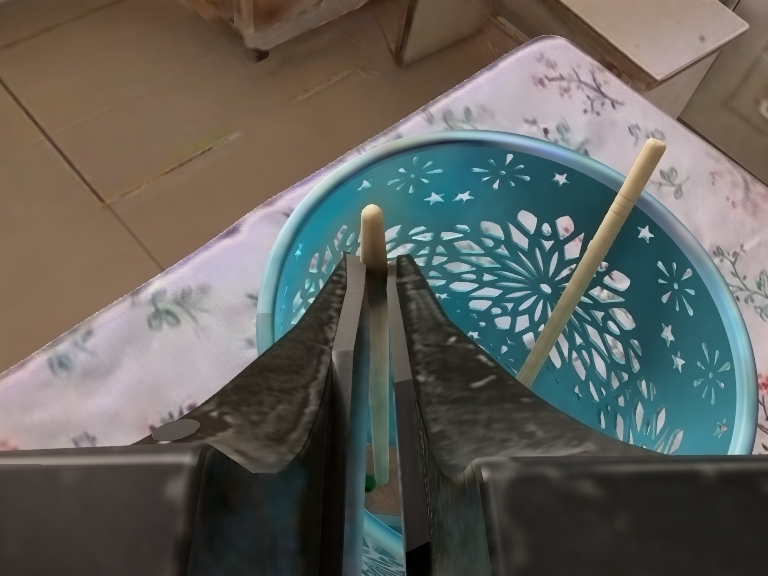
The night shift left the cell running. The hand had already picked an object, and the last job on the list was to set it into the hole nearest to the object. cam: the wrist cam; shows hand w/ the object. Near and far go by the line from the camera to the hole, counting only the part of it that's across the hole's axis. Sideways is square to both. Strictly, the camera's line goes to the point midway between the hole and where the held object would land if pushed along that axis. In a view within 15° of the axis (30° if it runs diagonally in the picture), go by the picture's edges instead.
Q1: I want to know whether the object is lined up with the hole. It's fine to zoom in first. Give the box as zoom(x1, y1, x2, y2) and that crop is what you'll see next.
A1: zoom(330, 430, 430, 530)
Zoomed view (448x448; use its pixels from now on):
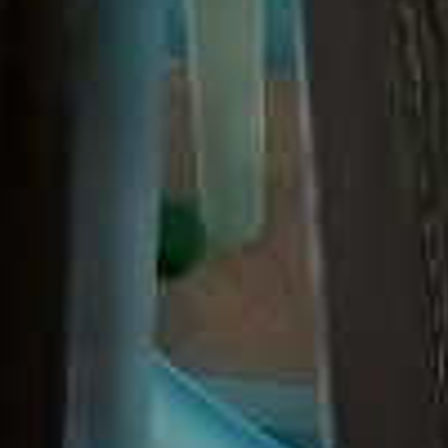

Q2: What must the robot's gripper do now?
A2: Tilt the object's top 6.1° to the right and 4.9° further from the camera, pivoting on its lower end. Shift the object 4.7 mm to the left and 2.7 mm nearer to the camera. Then slide it straight in.
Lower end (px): x=232, y=217
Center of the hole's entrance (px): x=166, y=240
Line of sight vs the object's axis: 13.3°
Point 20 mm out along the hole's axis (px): x=190, y=177
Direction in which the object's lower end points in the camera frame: [0.01, 0.47, 0.88]
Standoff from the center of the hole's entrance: 5.7 mm
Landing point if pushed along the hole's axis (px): x=224, y=234
